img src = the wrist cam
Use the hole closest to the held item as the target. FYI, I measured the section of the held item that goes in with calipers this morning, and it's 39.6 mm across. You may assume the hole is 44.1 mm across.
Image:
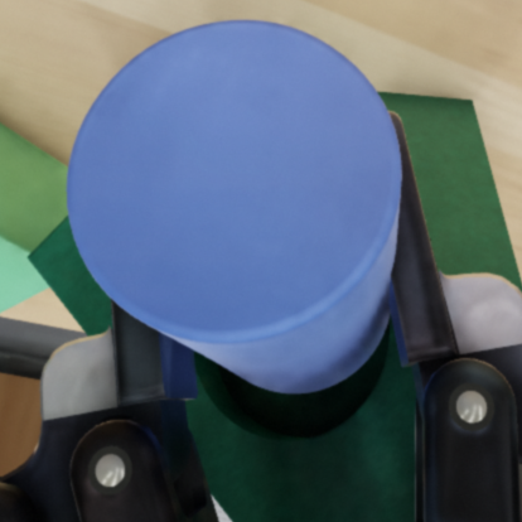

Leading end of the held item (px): (295, 291)
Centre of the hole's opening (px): (287, 327)
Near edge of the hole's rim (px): (385, 365)
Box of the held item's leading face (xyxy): [200, 198, 391, 394]
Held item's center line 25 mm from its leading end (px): (282, 261)
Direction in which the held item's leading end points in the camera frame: [0.07, 0.40, 0.91]
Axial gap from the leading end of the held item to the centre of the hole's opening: 7.8 mm
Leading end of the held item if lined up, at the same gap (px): (276, 324)
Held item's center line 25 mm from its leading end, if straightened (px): (256, 273)
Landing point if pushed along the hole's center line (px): (305, 296)
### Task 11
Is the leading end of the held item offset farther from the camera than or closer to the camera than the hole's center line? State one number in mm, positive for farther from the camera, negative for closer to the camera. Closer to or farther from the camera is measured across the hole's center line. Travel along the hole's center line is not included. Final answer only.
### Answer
-1.4
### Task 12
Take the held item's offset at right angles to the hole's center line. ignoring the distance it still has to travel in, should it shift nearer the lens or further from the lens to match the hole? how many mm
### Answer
further from the lens, 1.4 mm
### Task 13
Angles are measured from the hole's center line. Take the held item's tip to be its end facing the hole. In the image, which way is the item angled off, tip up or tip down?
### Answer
Tip down
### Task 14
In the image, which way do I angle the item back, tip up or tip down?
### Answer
Tip up
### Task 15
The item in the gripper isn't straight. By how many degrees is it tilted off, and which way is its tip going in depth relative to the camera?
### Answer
8°, tip away from the camera
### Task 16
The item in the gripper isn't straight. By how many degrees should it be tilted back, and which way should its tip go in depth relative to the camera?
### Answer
8°, tip toward the camera
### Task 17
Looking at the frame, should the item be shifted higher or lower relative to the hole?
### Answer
Lower
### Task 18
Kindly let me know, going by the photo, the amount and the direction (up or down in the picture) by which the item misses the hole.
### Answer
Up, 7.5 mm
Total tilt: 11°
